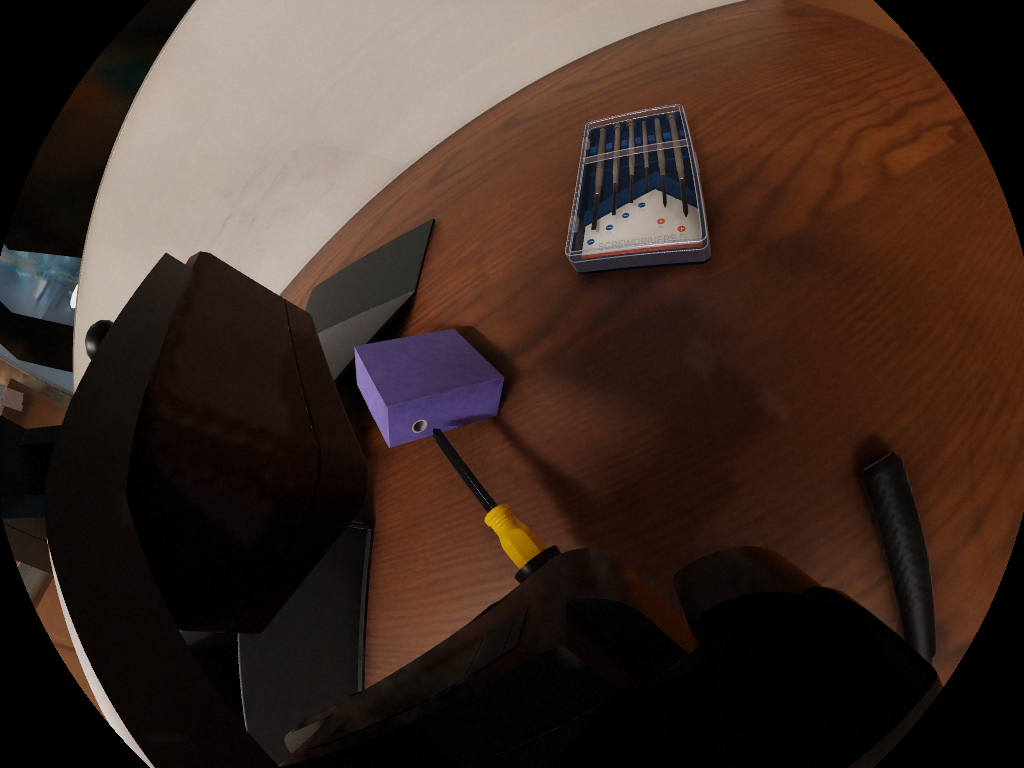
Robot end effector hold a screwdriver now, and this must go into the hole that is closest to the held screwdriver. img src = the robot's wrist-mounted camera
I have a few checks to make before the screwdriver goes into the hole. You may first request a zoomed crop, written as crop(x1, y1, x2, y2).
crop(380, 380, 480, 480)
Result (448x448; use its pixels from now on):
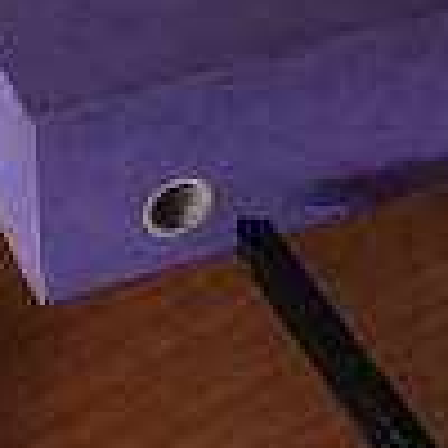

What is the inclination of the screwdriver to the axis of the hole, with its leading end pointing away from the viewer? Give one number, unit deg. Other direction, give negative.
-2

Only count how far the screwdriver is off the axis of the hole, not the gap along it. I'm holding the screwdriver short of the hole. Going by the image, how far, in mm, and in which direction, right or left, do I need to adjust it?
4.3 mm, left

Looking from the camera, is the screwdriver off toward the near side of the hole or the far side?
Far side
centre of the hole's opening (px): (177,207)
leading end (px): (241,221)
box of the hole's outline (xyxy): [149, 183, 205, 231]
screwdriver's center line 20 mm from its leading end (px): (345,365)
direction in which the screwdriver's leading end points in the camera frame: [-0.59, -0.57, 0.58]
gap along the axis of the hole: 3.6 mm
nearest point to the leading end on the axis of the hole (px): (193,231)
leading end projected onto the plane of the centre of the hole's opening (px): (225,198)
